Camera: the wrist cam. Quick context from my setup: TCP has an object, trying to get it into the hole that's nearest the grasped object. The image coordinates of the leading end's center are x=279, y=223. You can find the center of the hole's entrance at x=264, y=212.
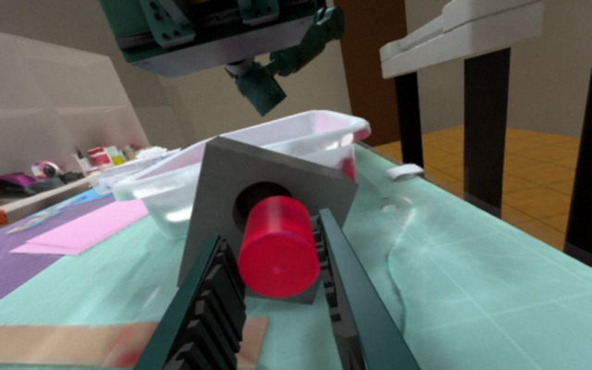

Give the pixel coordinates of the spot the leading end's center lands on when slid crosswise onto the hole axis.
x=265, y=219
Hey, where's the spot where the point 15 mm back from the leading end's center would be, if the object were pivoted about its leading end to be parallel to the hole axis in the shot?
x=282, y=241
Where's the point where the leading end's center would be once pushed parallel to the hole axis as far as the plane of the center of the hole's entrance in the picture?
x=277, y=216
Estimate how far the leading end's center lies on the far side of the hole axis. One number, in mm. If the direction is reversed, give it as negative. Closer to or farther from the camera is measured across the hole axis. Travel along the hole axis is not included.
3
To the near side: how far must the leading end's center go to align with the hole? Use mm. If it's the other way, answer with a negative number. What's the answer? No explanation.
3
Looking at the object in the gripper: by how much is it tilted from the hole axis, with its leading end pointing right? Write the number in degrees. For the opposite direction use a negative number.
5
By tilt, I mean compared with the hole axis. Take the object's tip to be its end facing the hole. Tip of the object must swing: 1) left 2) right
1
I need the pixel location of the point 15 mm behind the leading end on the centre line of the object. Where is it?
x=279, y=244
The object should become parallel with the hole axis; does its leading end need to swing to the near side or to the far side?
far side
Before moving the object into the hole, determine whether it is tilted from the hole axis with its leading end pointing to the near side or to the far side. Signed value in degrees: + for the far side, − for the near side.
-5
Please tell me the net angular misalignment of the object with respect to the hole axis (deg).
7°
